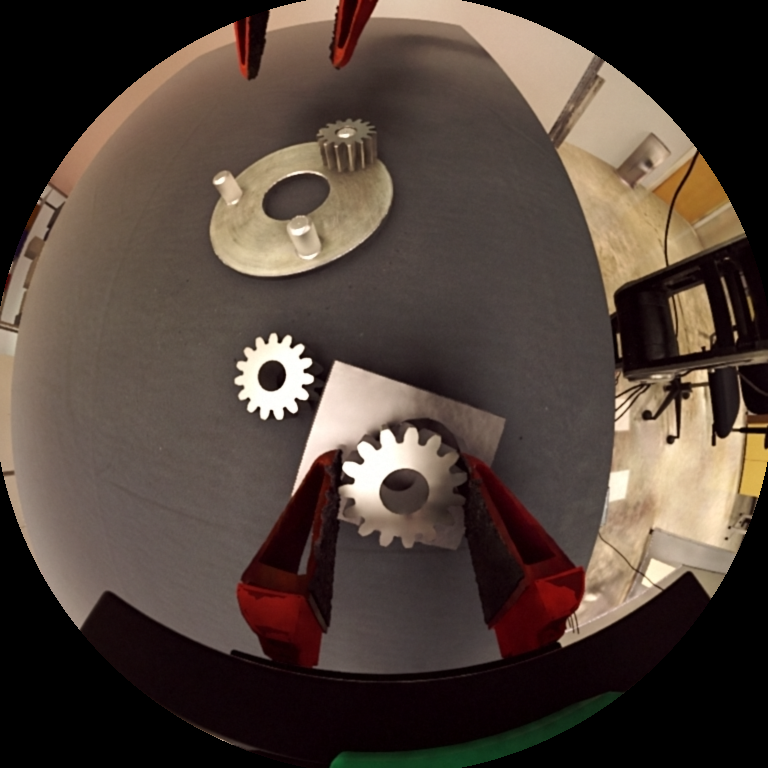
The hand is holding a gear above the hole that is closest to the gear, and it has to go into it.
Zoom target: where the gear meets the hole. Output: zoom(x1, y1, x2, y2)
zoom(250, 310, 520, 580)
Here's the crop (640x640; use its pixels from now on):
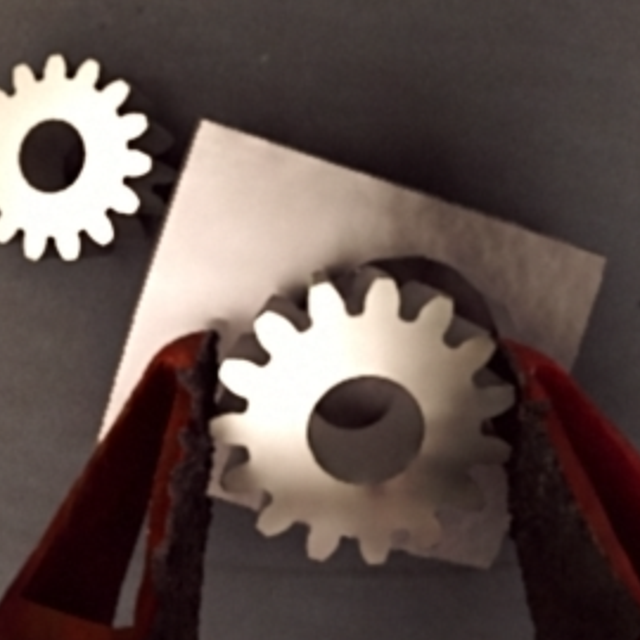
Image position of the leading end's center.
(352, 387)
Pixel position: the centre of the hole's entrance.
(407, 376)
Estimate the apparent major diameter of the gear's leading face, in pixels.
243
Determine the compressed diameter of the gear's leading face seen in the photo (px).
230
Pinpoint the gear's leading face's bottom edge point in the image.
(351, 499)
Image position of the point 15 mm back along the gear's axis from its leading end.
(359, 410)
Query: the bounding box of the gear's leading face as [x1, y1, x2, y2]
[229, 266, 471, 498]
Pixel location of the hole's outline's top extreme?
(408, 254)
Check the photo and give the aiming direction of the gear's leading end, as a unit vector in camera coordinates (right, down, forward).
[-0.01, 0.09, 1.00]
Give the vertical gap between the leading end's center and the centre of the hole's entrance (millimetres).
2.5
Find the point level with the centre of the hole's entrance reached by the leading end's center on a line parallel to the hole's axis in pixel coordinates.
(351, 384)
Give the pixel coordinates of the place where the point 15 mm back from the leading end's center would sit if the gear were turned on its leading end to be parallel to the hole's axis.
(359, 411)
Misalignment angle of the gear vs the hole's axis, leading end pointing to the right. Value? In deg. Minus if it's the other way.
0.0
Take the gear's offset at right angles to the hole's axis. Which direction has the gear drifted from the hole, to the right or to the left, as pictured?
It has drifted to the left.
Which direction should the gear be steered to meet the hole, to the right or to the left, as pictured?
It should be steered to the right.
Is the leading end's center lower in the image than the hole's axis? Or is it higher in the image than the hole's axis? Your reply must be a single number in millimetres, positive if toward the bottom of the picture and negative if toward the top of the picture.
1.1
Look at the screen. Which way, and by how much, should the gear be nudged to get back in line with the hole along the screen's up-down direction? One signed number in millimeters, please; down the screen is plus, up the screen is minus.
-1.1 mm
